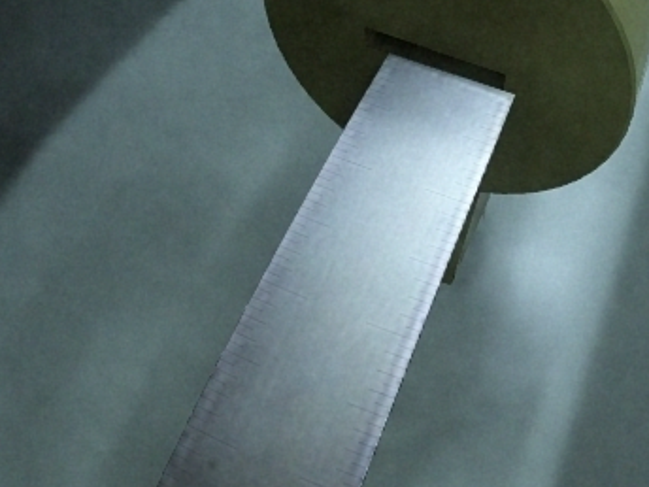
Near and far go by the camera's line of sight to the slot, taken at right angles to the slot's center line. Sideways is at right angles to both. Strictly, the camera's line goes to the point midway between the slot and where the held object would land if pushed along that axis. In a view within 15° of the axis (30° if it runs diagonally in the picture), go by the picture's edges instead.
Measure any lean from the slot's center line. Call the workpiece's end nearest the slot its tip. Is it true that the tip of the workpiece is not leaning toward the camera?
No
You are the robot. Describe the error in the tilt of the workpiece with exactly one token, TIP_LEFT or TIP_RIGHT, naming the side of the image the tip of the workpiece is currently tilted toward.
TIP_LEFT
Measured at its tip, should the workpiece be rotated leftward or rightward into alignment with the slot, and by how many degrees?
Rightward, 3°
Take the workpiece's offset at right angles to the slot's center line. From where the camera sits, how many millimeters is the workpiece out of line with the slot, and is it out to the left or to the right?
4.5 mm, to the right
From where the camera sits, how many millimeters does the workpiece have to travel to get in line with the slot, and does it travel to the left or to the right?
4.5 mm, to the left
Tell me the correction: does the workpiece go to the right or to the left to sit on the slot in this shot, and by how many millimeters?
To the left, 4.5 millimeters
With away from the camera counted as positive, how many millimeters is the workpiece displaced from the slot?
-2.9 mm
